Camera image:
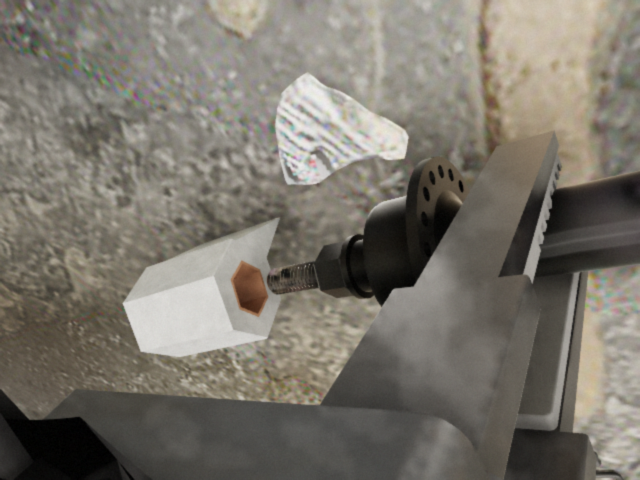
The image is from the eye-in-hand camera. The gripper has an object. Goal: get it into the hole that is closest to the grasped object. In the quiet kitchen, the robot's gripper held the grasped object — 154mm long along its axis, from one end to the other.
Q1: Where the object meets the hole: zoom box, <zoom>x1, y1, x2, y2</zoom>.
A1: <zoom>220, 160, 450, 390</zoom>
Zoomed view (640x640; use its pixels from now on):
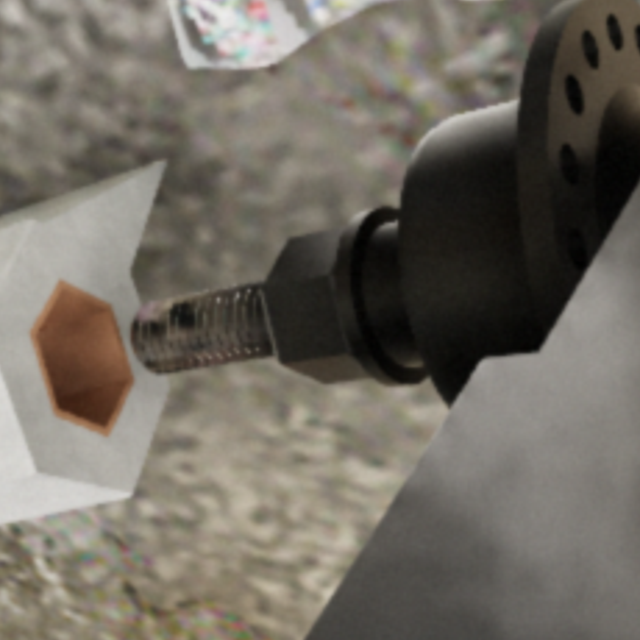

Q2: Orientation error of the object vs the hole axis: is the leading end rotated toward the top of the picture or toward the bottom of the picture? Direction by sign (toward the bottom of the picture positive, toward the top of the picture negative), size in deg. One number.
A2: -4

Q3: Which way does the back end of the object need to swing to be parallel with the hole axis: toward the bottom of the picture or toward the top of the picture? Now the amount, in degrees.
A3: up, 4°

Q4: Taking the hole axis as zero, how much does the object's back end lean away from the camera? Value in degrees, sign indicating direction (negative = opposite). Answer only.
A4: -7

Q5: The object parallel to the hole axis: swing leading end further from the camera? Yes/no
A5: no

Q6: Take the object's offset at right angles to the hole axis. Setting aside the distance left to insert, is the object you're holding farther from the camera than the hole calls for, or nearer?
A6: Farther
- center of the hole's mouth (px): [84, 358]
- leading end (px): [150, 339]
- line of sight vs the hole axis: 53°
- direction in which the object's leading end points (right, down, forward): [-0.80, 0.18, 0.57]
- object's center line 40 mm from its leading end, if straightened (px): [509, 240]
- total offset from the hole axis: 3.1 mm
